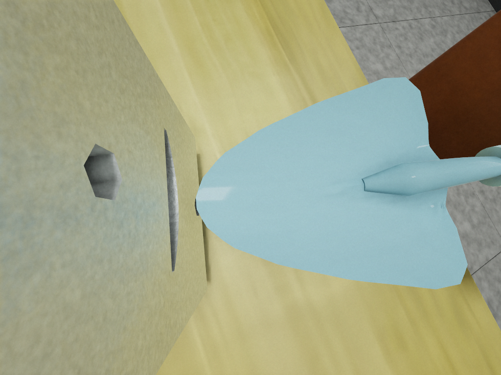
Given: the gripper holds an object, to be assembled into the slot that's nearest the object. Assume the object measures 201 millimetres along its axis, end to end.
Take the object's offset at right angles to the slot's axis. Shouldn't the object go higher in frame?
Yes
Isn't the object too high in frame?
No
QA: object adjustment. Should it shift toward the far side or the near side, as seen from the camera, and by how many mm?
Near side, 2 mm
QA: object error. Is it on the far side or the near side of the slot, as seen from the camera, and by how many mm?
Far side, 2 mm
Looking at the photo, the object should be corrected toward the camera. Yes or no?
Yes
